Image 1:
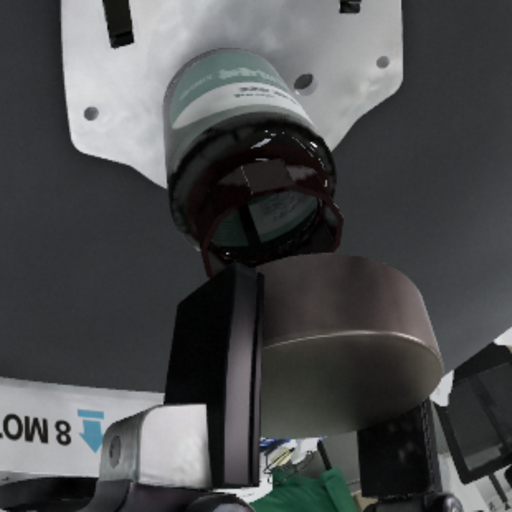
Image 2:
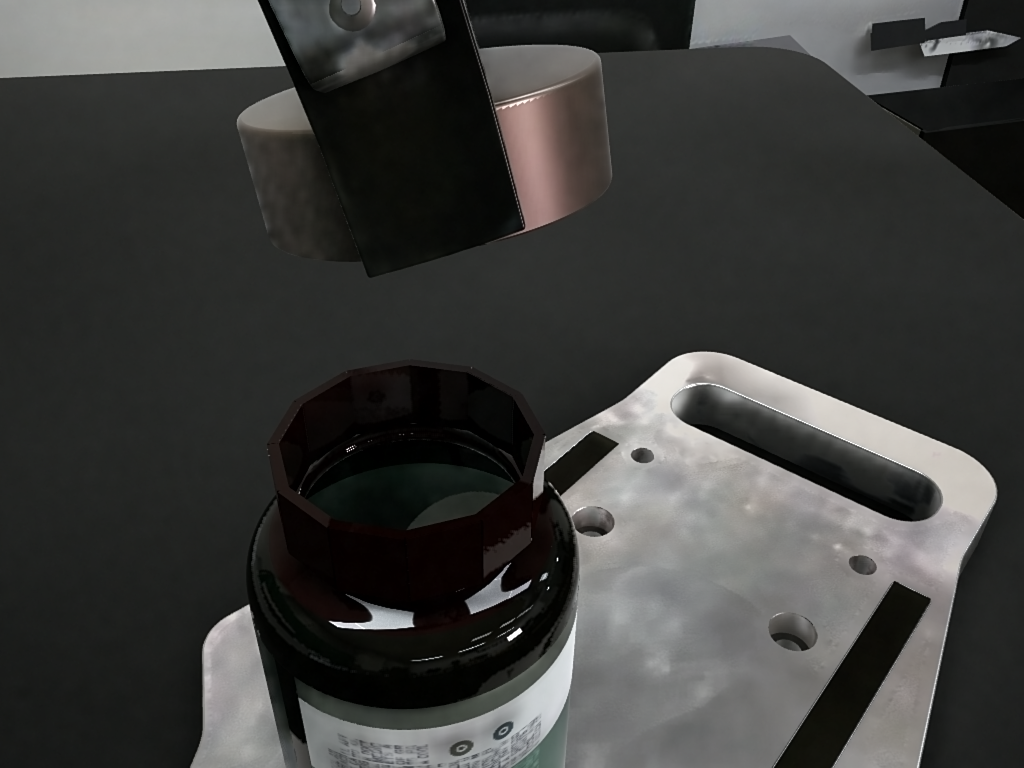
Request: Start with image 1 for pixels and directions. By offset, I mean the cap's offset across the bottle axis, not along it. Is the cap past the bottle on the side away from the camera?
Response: No

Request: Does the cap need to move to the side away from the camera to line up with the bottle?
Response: Yes

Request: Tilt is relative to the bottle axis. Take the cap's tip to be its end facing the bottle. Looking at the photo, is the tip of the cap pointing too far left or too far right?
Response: It's pointing too far right.

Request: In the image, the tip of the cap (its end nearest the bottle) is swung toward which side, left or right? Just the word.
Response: right

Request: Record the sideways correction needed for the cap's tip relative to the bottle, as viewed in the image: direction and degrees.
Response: Left, 13°

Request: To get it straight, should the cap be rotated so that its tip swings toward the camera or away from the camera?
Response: Toward the camera

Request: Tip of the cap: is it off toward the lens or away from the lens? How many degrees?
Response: Away from the lens, 4°
